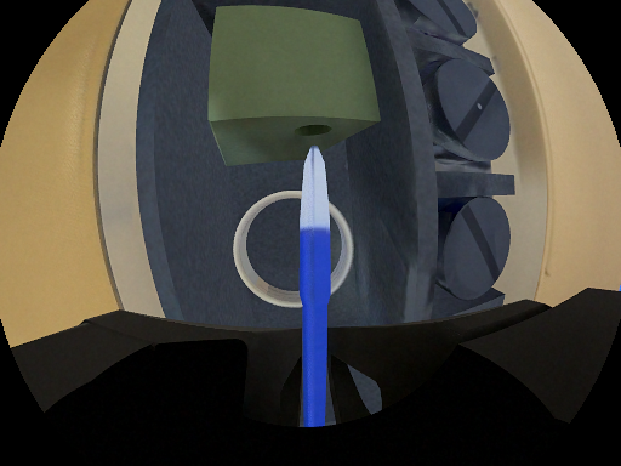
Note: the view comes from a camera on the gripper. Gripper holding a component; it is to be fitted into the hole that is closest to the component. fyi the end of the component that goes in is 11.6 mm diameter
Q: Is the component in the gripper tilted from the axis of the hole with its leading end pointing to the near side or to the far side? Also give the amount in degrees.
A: 17° to the far side
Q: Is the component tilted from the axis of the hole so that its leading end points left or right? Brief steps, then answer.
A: Leading end at [314, 147]
50 mm back along its center line: [315, 268]
If it were straight, that would be at [324, 261]
The difference has a component of 9.1 px left
At about 2.44 px/mm, that's 9.1 / 2.44 = 3.7 mm
Its back end leans asin(3.7 / 50) = 4° that way, so its leading end points right
=> right
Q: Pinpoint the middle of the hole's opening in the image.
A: [312, 130]
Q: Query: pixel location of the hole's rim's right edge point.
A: [332, 129]
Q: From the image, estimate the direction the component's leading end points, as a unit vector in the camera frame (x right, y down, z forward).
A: [0.00, -0.99, 0.11]
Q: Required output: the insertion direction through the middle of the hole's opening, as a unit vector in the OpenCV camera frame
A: [-0.09, -0.98, -0.17]
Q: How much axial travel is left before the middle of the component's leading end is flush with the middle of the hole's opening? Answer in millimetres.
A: 6.7 mm
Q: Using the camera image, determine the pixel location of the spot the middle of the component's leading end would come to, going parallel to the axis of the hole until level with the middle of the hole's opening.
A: [313, 132]
